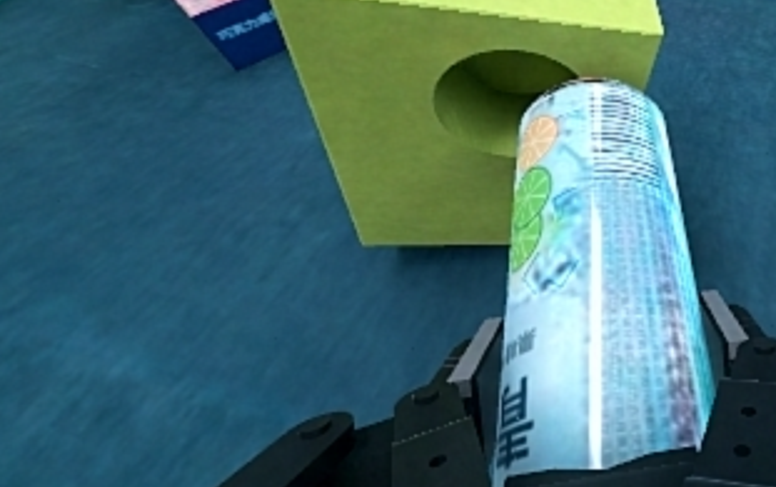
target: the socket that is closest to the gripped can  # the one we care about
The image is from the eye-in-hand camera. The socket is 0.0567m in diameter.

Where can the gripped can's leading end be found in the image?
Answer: (593, 123)
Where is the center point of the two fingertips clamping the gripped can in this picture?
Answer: (606, 339)
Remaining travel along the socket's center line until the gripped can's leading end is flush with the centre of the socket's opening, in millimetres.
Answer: 2.5 mm
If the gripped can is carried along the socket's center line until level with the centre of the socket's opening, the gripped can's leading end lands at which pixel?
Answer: (592, 118)
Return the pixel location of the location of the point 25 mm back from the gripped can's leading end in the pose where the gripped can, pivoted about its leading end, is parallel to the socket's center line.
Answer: (597, 174)
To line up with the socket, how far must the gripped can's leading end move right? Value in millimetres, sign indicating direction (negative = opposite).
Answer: -29.0
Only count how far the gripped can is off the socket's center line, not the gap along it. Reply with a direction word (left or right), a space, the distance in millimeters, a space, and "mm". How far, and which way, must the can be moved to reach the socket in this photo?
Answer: left 29.0 mm
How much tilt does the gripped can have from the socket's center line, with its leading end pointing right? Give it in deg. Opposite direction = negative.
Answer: 0.9
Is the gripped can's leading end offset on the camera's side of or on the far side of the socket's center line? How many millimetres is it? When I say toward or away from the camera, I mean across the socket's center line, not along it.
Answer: 5.5 mm to the far side
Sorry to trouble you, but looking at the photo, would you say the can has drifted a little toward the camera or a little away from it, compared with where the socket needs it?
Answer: away
